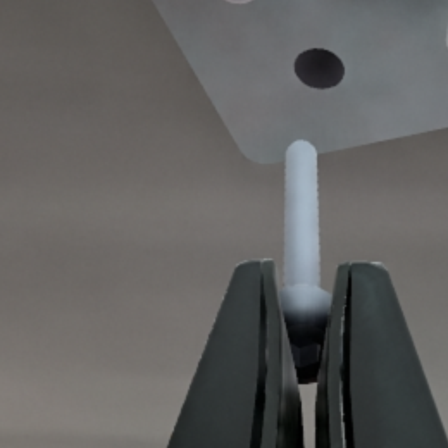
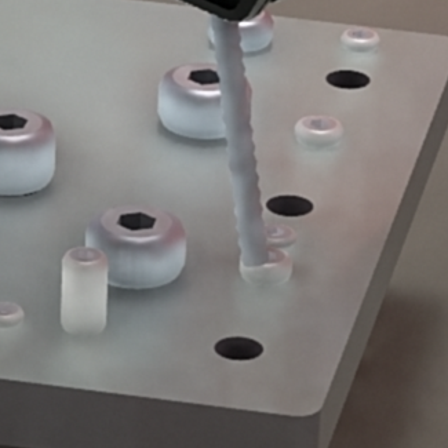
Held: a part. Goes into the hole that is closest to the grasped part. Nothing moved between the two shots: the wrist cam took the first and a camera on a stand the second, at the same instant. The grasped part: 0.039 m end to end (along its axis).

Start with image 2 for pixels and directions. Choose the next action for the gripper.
Tilt the part's rear end 10° to the right and 16° toward the viewer, pivoting on its leading end. Move the part 0.0015 m to the left and 0.0013 m away from the viewer. Then slide it straight in.
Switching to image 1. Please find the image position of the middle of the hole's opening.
(319, 69)
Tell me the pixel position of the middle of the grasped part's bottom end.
(301, 151)
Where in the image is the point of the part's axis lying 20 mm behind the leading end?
(301, 239)
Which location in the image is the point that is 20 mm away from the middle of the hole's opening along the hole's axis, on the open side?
(293, 187)
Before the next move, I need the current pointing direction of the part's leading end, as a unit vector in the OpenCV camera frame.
[-0.04, -0.50, 0.86]
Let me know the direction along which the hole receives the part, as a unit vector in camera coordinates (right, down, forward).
[0.11, -0.73, 0.68]
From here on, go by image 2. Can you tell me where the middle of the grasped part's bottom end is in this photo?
(255, 264)
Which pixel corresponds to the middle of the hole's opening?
(238, 348)
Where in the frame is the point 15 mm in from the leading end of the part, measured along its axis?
(239, 141)
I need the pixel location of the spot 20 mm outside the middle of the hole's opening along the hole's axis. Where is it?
(245, 200)
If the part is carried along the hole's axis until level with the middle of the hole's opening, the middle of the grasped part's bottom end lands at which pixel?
(251, 354)
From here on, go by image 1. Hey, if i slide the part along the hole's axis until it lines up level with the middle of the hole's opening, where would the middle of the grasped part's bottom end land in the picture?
(316, 82)
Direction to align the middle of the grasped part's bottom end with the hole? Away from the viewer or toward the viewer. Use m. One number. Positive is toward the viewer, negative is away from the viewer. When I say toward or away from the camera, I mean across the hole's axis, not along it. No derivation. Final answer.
0.0020
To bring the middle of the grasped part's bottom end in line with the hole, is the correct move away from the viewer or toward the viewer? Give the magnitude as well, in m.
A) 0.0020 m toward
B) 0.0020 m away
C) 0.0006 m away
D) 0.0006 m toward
A
